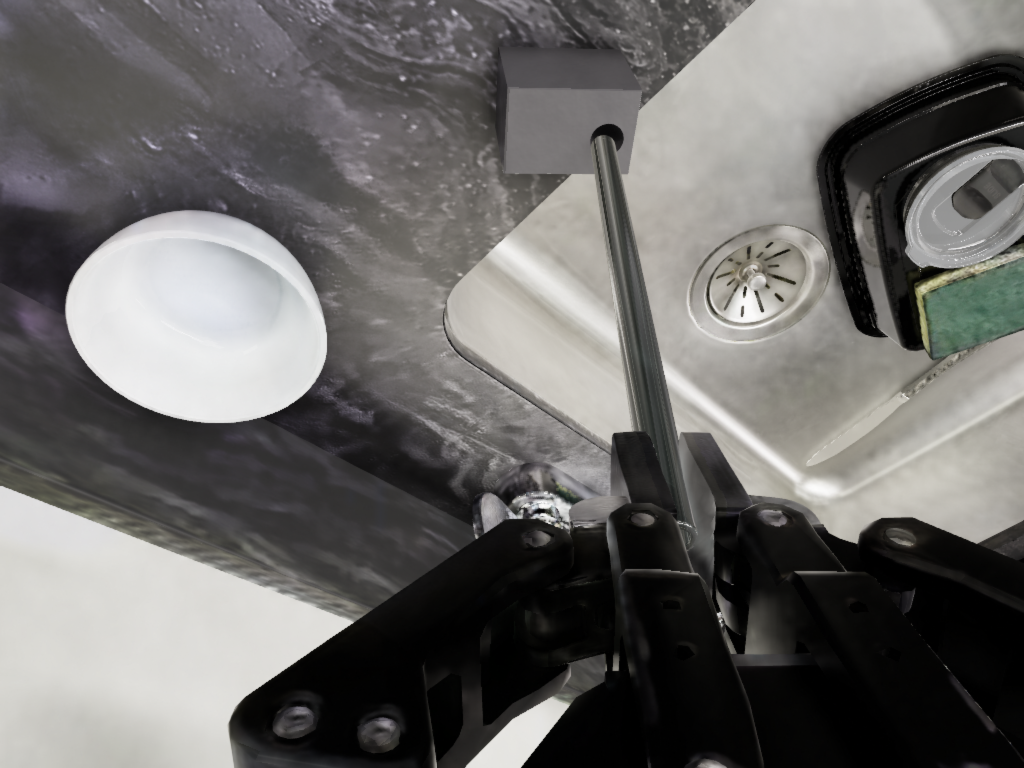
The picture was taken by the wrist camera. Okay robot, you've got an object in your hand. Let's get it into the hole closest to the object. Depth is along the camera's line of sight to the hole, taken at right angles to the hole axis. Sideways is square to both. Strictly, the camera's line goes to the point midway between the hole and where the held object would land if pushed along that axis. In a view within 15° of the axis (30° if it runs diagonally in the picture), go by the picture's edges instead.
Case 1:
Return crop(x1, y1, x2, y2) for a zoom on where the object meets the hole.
crop(550, 110, 660, 220)
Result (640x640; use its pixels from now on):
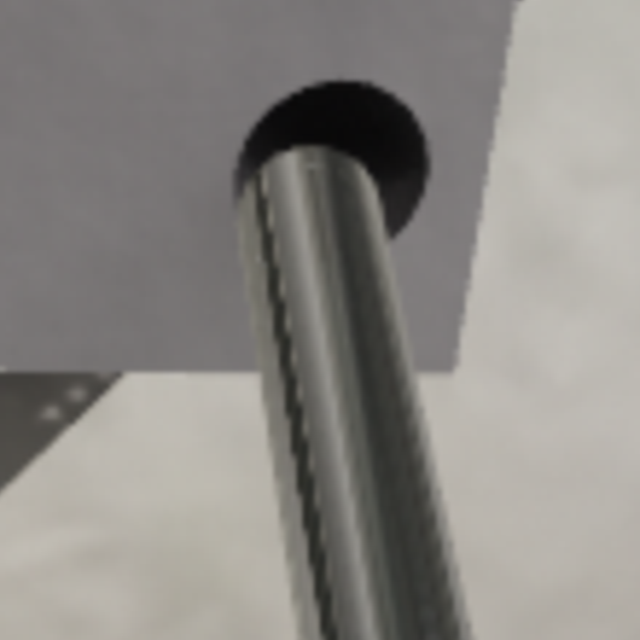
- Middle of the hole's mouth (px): [331, 176]
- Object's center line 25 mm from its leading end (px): [333, 355]
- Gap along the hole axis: 6.1 mm

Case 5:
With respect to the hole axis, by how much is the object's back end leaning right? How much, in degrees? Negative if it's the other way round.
-4
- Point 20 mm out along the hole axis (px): [383, 301]
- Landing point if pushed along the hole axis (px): [293, 178]
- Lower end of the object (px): [308, 216]

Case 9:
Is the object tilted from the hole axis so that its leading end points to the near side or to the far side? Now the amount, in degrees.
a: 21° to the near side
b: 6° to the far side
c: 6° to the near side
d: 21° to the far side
b

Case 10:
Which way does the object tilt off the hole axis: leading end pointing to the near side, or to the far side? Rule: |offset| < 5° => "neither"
Far side
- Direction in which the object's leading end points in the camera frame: [0.03, -0.62, 0.79]
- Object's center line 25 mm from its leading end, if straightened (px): [373, 379]
